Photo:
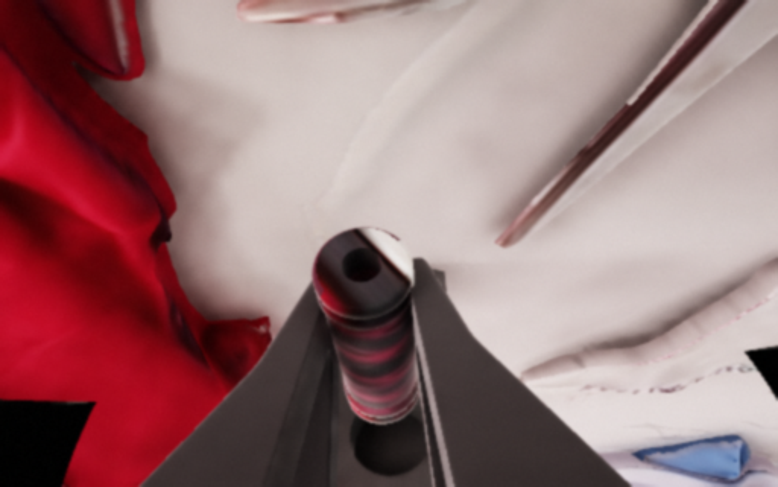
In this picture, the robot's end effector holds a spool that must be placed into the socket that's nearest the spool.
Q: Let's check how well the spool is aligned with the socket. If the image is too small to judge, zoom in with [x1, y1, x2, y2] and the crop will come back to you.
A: [260, 177, 570, 487]
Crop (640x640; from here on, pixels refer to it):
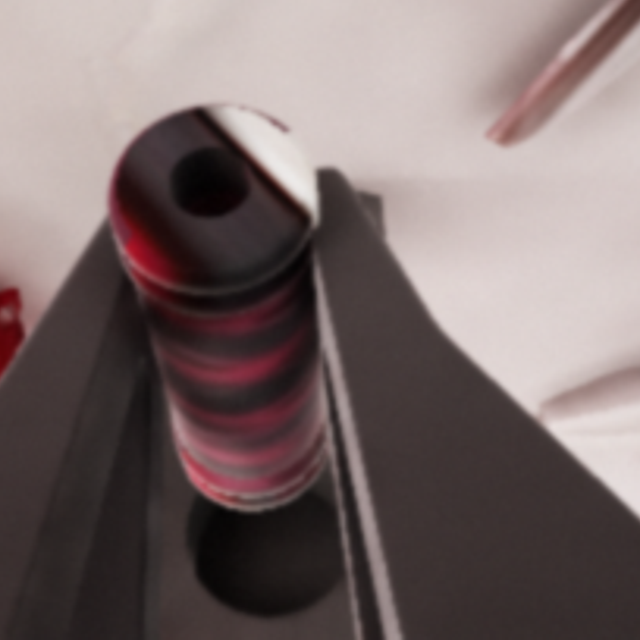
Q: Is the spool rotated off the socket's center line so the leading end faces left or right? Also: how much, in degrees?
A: 0 deg
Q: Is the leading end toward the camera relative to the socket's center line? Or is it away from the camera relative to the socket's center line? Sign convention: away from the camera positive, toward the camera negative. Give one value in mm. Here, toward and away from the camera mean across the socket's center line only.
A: 5.5
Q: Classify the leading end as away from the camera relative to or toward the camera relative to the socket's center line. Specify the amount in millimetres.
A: away, 5.5 mm
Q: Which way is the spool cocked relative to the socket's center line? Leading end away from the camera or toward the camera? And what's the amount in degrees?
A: away, 2 deg
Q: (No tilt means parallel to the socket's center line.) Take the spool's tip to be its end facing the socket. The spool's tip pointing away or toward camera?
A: away
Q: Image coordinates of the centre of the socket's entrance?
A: (270, 531)
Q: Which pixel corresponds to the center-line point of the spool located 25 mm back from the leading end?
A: (237, 340)
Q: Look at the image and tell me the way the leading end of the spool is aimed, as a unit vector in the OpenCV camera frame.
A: [0.06, 0.57, 0.82]
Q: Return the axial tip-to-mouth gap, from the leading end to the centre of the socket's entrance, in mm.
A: 14.9 mm
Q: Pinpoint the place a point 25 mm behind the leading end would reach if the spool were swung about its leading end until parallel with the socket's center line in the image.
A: (235, 334)
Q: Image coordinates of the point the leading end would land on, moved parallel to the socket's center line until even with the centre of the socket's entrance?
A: (263, 488)
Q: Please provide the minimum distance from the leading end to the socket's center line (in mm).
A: 5.5 mm
